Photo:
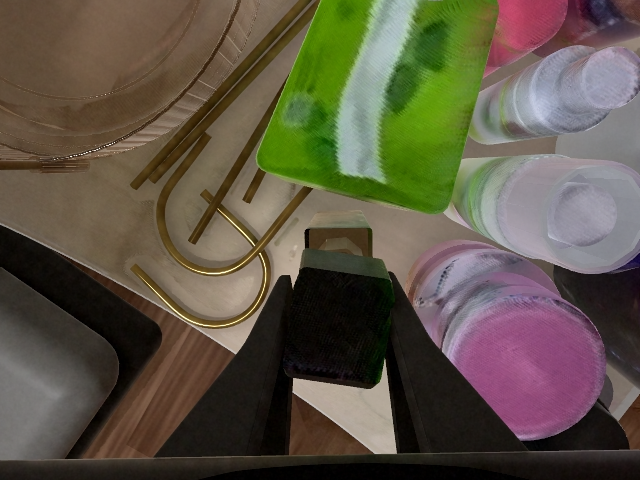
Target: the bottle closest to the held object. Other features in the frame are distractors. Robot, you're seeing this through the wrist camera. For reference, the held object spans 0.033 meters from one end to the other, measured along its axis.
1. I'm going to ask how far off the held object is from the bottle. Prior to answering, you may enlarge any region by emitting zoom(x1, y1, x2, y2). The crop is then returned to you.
zoom(270, 220, 420, 370)
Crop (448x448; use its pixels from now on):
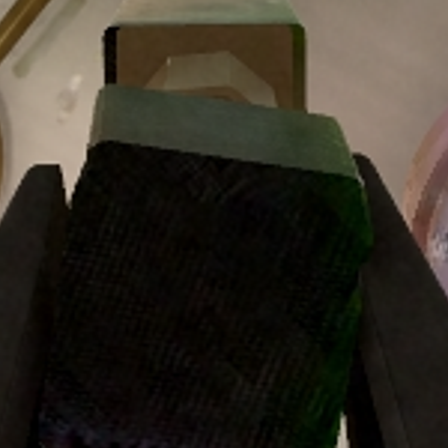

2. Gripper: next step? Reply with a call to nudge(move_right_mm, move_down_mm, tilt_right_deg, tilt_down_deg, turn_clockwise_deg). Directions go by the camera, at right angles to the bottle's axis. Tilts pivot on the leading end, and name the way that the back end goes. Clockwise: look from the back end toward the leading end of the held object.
nudge(0.2, 0.3, -1, 1, 0)

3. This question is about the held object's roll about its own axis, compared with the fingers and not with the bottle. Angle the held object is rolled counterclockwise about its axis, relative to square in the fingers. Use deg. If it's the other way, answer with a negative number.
-11
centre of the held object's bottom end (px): (200, 234)
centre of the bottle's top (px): (204, 166)
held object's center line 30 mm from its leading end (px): (202, 323)
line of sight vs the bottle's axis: 13°
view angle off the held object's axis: 16°
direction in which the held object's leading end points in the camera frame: [0.03, -0.15, 0.99]

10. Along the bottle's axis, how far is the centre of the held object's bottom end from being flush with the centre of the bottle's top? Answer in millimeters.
Can't tell exactly when looking along the axis: probably 17 to 37 mm. A look from the side would settle it.
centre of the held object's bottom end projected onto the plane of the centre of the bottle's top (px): (202, 164)
